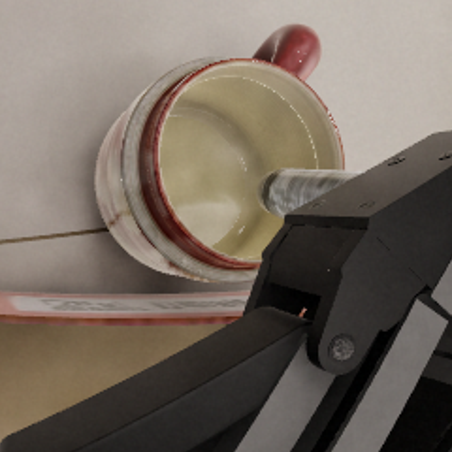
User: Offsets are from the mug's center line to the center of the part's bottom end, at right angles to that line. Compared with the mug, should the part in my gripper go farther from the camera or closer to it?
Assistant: It should go closer to the camera.

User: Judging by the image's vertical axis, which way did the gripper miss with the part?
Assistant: Down

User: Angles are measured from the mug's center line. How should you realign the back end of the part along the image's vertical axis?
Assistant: Tilt it up

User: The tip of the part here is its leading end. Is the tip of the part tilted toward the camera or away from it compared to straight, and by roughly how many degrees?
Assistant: Away from the camera, 6.0°
